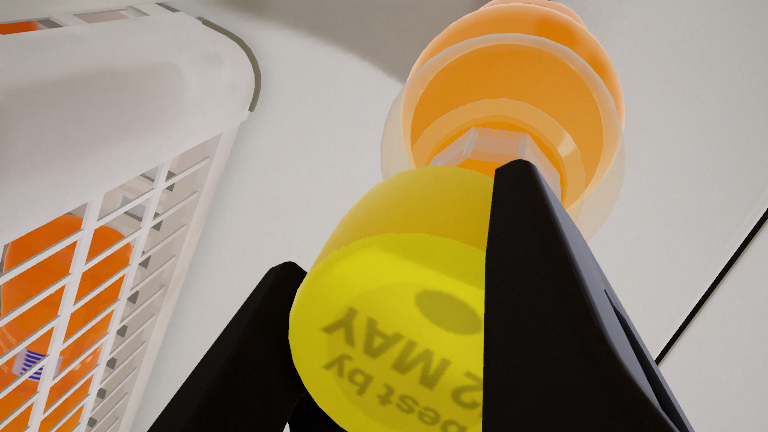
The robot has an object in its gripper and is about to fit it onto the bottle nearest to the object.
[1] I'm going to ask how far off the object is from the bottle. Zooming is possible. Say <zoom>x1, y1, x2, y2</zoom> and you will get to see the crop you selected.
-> <zoom>210, 52, 590, 432</zoom>
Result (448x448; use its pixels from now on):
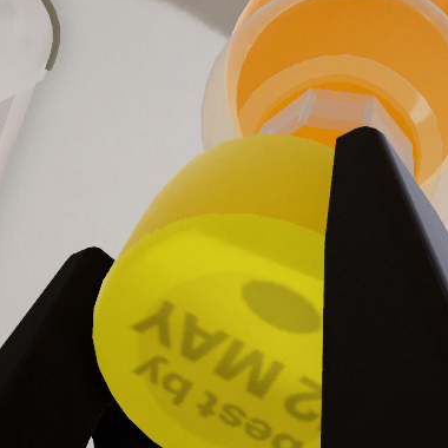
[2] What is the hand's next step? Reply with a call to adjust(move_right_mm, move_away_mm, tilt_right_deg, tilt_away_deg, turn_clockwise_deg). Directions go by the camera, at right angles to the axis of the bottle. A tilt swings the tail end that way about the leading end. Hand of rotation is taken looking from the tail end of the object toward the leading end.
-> adjust(3.3, 0.6, 0, -5, 0)
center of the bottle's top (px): (323, 199)
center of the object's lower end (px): (277, 258)
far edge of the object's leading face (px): (249, 361)
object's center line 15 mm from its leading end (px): (251, 340)
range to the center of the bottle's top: 10.4 cm
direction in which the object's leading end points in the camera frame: [0.23, -0.41, 0.88]
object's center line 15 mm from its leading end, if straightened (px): (253, 329)
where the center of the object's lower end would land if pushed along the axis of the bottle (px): (300, 188)
